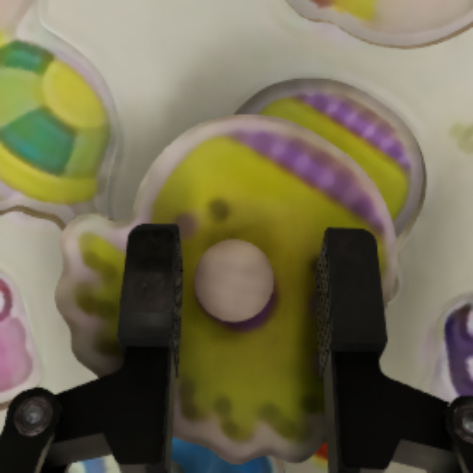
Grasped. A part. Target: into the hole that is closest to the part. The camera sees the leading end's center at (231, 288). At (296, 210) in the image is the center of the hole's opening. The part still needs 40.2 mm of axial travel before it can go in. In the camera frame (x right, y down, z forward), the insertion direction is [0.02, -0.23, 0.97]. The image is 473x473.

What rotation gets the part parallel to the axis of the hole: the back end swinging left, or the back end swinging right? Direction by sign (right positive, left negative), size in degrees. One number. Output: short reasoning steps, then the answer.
Leading end at (231, 288)
10 mm back along its center line: (232, 297)
If it were straight, that would be at (231, 319)
The difference has a component of 2.6 px right
At about 6.15 px/mm, that's 2.6 / 6.15 = 0.4 mm
Its back end leans asin(0.4 / 10) = 2° that way, so its leading end points left
Answer: -2
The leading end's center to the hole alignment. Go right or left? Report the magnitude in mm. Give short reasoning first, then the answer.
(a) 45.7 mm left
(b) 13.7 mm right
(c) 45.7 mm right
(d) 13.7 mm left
Leading end at (231, 288), hole at (296, 210)
Gap along the axis ≈ 40.2 mm
Pushed straight in, it lands at (234, 198)
Its miss has a component of 61.2 px left
Scale that way ≈ 4.46 px/mm
Offset = 61.2 / 4.46 = 13.7 mm
Answer: b
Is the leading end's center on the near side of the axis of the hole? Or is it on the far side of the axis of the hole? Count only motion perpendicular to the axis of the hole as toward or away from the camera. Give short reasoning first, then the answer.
Leading end at (231, 288), hole at (296, 210)
Gap along the axis ≈ 40.2 mm
Pushed straight in, it lands at (234, 198)
Its miss has a component of 16.3 px to the near side
Scale that way ≈ 4.16 px/mm
Offset = 16.3 / 4.16 = 3.9 mm
Answer: Near side
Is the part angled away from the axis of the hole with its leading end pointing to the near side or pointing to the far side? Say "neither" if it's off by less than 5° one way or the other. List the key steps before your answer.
Leading end at (231, 288)
10 mm back along its center line: (232, 297)
If it were straight, that would be at (231, 319)
The difference has a component of 19.5 px to the near side
At about 5.57 px/mm, that's 19.5 / 5.57 = 3.5 mm
Its back end leans asin(3.5 / 10) = 20° that way, so its leading end points to the far side
Answer: Far side
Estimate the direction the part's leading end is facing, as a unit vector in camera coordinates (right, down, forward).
[0.00, 0.13, 0.99]
